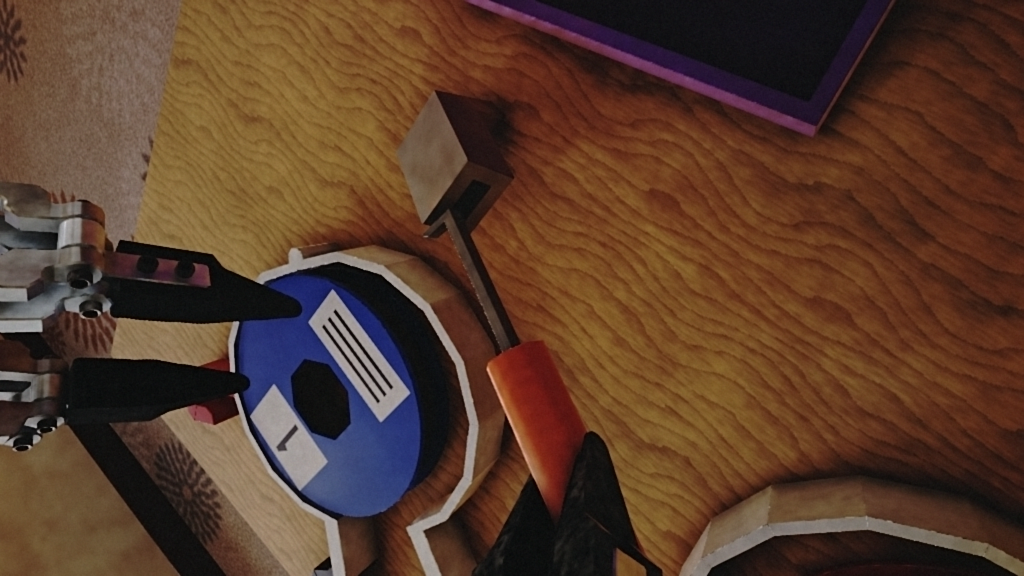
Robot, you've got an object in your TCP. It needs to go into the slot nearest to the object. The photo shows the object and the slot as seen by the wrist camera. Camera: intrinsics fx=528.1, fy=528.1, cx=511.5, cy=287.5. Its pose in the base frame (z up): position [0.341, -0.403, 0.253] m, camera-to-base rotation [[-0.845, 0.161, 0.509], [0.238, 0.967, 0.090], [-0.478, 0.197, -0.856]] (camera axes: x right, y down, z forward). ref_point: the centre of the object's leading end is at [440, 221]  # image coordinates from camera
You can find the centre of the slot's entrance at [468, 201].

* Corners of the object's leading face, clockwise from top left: [421, 233], [448, 207], [459, 210], [432, 235]
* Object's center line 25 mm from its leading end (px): [469, 288]
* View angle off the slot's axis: 46 deg
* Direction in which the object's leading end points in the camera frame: [-0.41, -0.85, 0.33]
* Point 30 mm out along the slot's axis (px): [499, 270]
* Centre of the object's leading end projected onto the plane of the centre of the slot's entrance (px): [438, 218]
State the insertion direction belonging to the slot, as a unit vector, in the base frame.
[0.46, -0.76, -0.46]
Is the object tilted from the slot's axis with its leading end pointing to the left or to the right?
Left
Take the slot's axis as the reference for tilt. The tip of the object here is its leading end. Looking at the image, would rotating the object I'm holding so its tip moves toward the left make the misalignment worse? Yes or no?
Yes
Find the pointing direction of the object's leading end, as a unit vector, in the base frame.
[0.37, -0.89, -0.25]
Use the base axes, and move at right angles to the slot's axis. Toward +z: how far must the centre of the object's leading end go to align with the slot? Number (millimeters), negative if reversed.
-4.8
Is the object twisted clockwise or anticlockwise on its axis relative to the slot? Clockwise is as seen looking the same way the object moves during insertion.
Clockwise
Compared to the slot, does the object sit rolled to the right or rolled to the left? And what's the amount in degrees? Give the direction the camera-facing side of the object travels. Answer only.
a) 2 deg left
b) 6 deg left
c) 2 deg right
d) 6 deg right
d
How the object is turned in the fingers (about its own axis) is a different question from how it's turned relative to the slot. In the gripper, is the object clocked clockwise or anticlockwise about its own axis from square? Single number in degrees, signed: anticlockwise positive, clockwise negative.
-4
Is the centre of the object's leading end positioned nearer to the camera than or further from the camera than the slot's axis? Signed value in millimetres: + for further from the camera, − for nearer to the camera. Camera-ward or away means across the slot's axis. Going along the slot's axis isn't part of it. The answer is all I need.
1.8
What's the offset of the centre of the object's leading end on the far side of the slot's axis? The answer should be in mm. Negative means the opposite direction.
1.8
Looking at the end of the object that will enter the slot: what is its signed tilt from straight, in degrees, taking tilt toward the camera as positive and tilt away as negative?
15°
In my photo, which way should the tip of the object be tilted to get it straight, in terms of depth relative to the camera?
Away from the camera
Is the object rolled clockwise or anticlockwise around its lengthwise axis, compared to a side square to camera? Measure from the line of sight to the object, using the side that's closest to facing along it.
Anticlockwise
